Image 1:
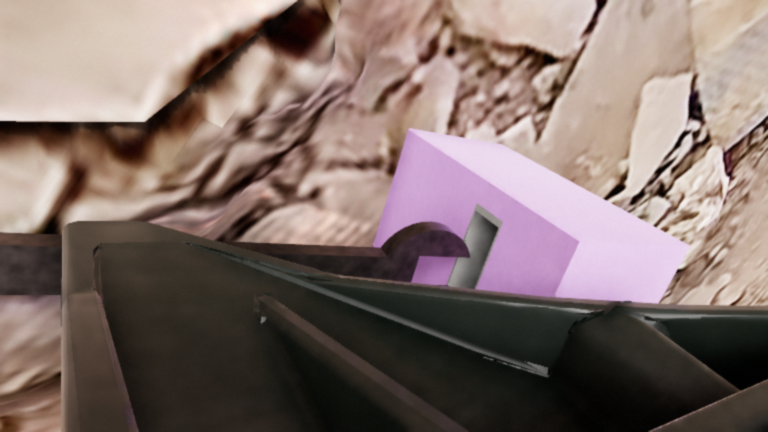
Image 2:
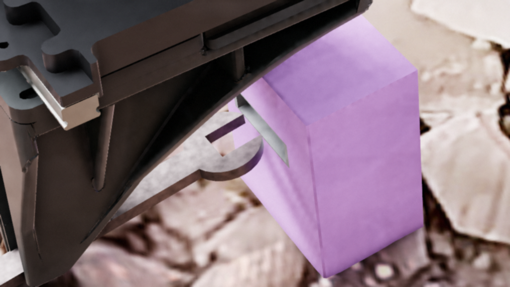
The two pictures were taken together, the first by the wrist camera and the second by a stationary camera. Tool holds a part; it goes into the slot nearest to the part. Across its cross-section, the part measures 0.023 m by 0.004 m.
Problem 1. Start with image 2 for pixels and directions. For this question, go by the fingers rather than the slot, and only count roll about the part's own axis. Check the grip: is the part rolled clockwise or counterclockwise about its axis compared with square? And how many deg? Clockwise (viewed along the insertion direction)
0°
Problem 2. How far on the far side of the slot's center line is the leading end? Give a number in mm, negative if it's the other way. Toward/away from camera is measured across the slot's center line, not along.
0
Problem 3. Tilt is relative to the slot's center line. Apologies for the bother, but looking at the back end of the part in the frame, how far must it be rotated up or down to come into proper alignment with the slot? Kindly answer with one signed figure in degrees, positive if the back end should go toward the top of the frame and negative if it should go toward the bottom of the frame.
+3°
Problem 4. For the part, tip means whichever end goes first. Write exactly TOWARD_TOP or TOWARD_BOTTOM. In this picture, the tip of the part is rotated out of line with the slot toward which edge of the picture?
TOWARD_TOP
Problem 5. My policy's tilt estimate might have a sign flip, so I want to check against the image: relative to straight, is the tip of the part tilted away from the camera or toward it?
The tip is tilted toward the camera.
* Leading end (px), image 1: (458, 271)
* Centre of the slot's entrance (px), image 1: (466, 271)
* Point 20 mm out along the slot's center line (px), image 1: (394, 271)
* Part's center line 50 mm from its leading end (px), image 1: (240, 268)
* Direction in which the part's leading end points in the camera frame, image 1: [0.89, 0.06, 0.45]
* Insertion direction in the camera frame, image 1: [0.86, 0.06, 0.51]
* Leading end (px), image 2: (253, 128)
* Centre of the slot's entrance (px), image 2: (260, 125)
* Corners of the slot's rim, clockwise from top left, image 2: (234, 87), (283, 143), (286, 163), (238, 107)
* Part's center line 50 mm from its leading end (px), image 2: (105, 215)
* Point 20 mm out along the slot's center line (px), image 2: (200, 155)
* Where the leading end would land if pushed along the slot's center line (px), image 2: (260, 125)
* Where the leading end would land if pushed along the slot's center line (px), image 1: (466, 271)
